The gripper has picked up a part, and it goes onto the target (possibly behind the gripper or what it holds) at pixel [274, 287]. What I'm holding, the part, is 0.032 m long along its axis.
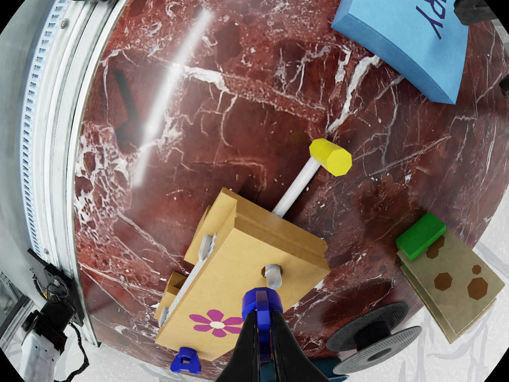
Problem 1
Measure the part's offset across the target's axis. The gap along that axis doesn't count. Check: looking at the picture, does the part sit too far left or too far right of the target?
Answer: Too far left
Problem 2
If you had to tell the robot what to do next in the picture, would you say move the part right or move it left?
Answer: I'd say move it right.
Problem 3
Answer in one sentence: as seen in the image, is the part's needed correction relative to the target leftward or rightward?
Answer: Its needed correction is rightward.
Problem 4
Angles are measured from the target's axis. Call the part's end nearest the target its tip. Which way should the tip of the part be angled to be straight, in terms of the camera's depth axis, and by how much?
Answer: Toward the camera, 13°
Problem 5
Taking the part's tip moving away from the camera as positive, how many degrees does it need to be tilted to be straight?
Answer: -13°
